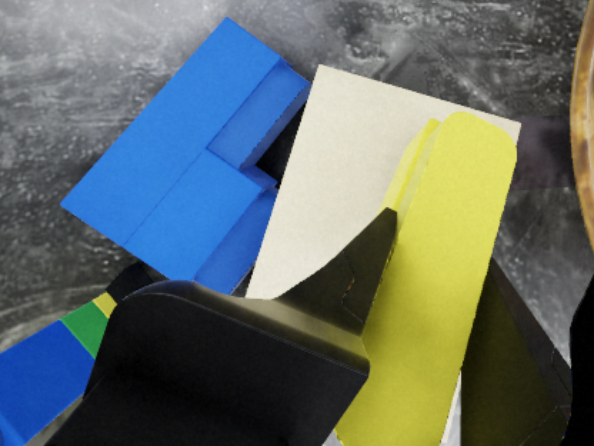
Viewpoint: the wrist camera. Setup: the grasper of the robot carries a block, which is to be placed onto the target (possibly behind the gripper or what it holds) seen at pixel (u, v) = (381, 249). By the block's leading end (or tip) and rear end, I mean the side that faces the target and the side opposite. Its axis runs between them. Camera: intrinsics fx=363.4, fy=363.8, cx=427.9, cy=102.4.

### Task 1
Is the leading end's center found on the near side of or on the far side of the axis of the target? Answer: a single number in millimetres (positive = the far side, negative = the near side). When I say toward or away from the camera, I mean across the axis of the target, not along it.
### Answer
-3.3

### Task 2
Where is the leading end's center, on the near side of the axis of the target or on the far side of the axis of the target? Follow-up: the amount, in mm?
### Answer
near side, 3.3 mm

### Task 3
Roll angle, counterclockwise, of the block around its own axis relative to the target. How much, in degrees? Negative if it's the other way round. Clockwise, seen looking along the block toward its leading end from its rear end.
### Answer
-10

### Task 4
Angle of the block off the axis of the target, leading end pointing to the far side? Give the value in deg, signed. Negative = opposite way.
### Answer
17

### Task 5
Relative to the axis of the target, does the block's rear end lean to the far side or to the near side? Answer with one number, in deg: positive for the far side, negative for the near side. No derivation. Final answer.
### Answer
-17

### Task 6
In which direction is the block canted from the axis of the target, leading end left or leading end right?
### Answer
left

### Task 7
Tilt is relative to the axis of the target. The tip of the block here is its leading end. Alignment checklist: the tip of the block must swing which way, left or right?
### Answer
right

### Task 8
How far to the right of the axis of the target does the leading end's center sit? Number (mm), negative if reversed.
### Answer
7.1

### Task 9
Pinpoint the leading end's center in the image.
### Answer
(398, 258)

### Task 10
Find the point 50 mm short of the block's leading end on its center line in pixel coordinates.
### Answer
(434, 255)

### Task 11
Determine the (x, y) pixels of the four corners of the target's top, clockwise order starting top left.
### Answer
(318, 63), (522, 122), (447, 444), (210, 402)

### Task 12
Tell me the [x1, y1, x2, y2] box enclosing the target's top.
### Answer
[210, 63, 522, 444]

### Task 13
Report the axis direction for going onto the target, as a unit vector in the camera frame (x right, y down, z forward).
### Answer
[-0.14, 0.09, 0.99]

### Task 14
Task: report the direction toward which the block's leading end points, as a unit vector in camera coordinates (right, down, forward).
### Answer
[-0.29, 0.39, 0.87]

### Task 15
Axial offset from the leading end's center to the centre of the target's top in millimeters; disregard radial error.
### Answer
27.6 mm

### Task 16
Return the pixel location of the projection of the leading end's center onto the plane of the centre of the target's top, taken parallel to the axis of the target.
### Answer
(394, 240)
